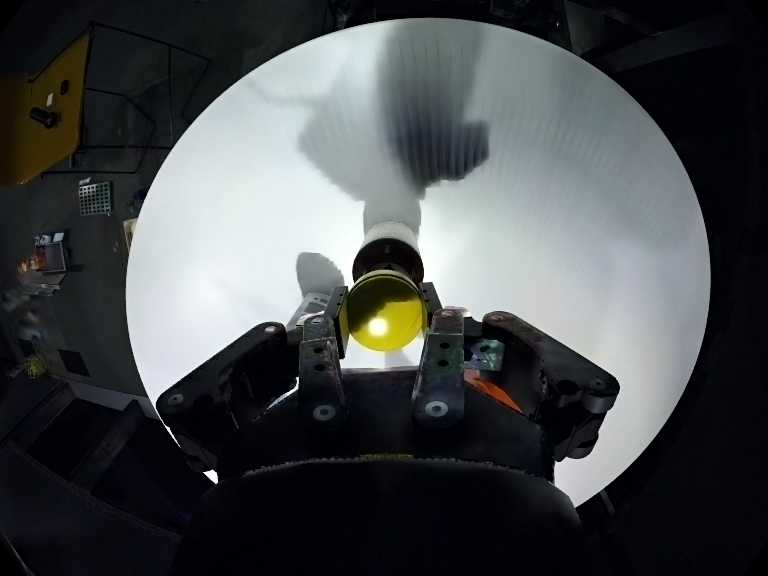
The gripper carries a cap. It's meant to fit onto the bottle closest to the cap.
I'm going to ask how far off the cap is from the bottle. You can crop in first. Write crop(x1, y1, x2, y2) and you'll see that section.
crop(320, 220, 450, 350)
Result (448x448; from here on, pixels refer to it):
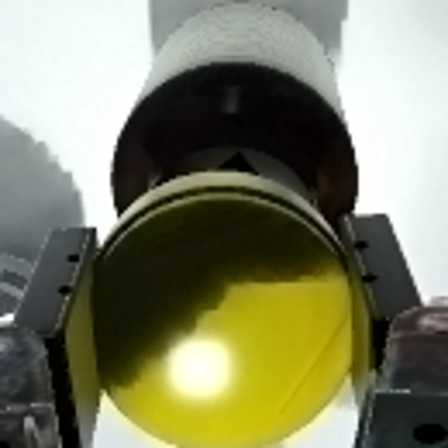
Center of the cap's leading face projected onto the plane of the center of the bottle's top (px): [227, 230]

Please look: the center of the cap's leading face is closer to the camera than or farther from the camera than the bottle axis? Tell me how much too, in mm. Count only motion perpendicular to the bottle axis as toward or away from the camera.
0.0 mm

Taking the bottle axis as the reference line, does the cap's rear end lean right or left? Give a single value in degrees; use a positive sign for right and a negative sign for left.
2
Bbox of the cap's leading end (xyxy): [91, 171, 350, 415]
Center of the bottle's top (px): [229, 231]
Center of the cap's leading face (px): [220, 298]
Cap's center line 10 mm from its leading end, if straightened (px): [218, 327]
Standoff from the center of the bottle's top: 28.6 mm
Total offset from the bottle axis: 0.4 mm
